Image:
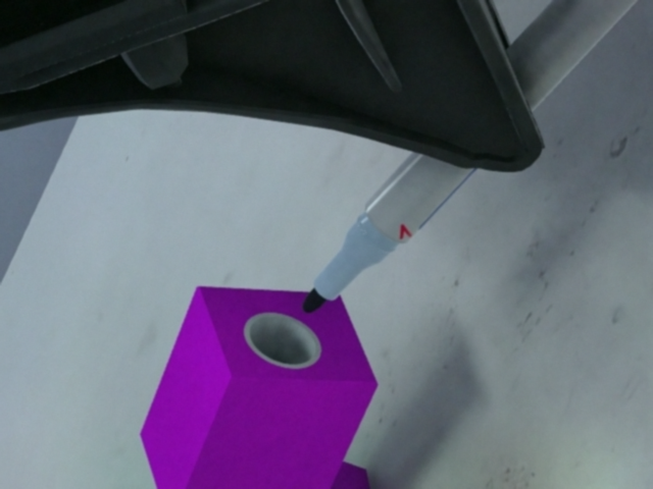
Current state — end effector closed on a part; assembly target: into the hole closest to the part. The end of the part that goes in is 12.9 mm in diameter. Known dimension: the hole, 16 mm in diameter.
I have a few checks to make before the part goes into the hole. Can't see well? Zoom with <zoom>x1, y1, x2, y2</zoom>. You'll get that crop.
<zoom>200, 160, 450, 410</zoom>
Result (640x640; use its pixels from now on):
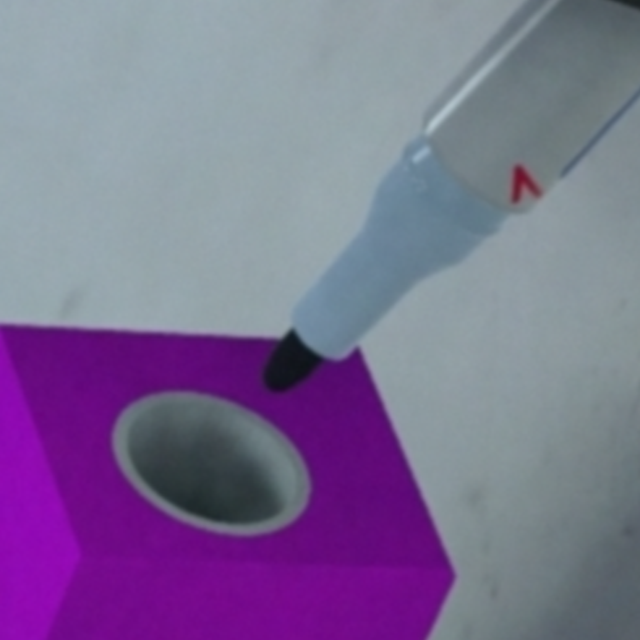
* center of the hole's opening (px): (211, 462)
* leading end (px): (267, 387)
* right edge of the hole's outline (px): (293, 497)
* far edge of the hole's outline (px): (233, 412)
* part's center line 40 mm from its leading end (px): (543, 91)
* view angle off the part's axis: 61 degrees
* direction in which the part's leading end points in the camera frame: [-0.60, 0.65, 0.47]
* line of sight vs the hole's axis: 52 degrees
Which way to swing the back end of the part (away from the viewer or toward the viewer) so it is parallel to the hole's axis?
toward
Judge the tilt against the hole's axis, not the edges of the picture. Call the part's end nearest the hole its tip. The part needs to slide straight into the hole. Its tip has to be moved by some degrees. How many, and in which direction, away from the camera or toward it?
6 degrees, away from the camera.
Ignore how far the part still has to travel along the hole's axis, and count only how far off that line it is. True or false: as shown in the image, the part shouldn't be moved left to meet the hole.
False
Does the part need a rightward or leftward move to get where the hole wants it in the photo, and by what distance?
Leftward, 2.0 mm
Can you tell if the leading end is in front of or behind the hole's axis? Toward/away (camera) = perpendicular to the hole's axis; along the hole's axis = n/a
behind
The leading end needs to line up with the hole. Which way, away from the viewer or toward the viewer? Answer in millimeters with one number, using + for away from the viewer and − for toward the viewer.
-1.4
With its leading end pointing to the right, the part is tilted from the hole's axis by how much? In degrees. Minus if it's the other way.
-17
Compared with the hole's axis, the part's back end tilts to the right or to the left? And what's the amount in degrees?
right, 17 degrees
